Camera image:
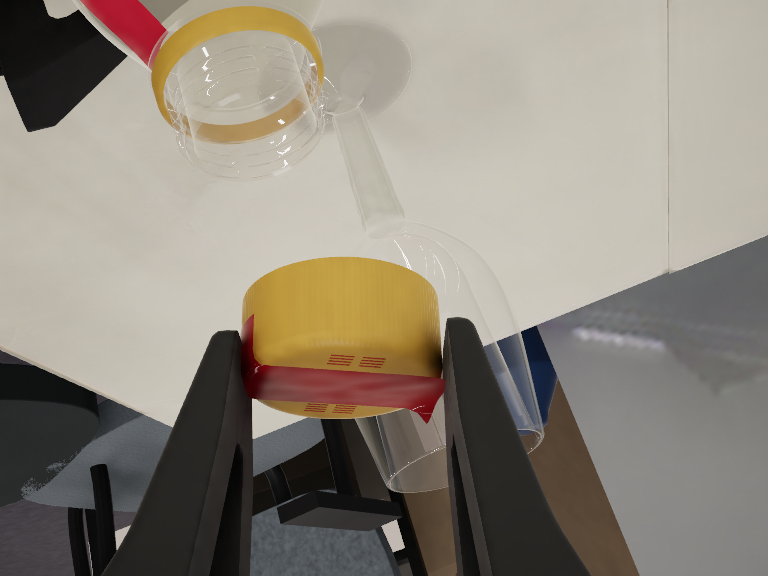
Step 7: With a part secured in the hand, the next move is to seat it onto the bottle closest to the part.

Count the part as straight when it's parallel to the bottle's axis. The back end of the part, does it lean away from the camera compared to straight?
No
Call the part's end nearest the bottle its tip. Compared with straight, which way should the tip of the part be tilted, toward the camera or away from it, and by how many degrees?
Toward the camera, 3°
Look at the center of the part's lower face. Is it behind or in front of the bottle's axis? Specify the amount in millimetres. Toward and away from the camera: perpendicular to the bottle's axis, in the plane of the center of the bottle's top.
3.5 mm in front
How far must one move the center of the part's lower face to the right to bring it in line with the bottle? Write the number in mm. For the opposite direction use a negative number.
-5.6
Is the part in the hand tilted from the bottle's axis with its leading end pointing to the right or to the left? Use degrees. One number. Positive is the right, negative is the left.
14
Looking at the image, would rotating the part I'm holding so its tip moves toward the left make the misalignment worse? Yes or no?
No
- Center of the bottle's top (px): x=257, y=138
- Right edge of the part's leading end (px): x=438, y=300
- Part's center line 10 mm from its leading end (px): x=342, y=367
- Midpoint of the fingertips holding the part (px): x=343, y=342
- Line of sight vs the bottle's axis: 52°
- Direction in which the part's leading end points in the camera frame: [-0.04, -0.87, 0.49]
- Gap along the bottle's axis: 37.9 mm
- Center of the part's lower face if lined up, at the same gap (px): x=308, y=327
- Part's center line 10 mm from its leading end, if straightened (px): x=358, y=366
